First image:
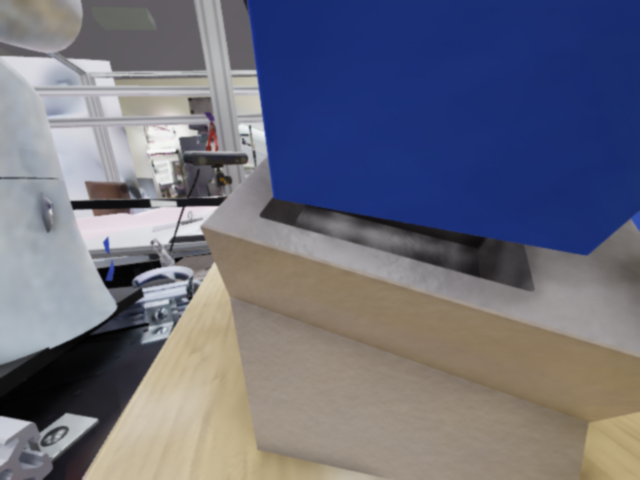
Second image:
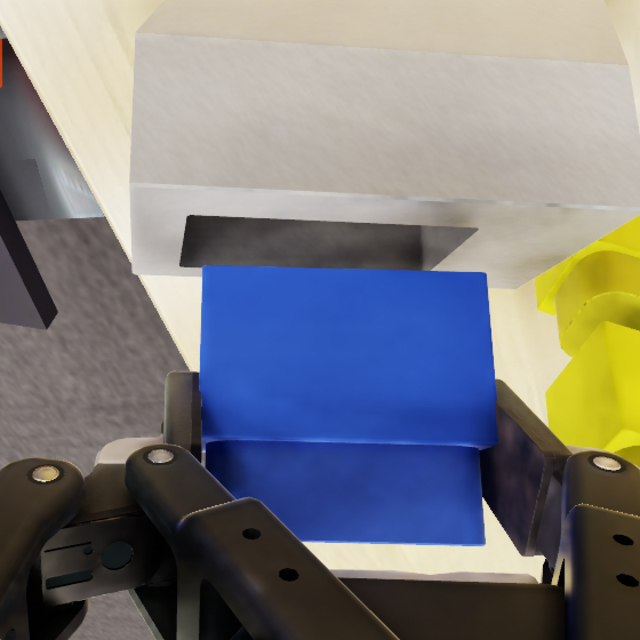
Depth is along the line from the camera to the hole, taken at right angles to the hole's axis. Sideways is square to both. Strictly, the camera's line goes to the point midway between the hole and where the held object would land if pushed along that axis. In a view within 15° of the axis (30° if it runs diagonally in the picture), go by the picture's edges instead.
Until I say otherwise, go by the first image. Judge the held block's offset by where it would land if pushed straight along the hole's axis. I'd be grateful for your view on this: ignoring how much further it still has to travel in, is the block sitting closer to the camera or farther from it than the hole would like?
closer
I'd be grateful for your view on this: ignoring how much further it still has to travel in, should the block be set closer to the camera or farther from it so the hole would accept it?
farther
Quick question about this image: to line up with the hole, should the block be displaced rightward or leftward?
It should be displaced leftward.
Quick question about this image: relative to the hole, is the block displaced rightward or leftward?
It's displaced rightward.
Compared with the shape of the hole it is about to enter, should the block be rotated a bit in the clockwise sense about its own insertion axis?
Yes
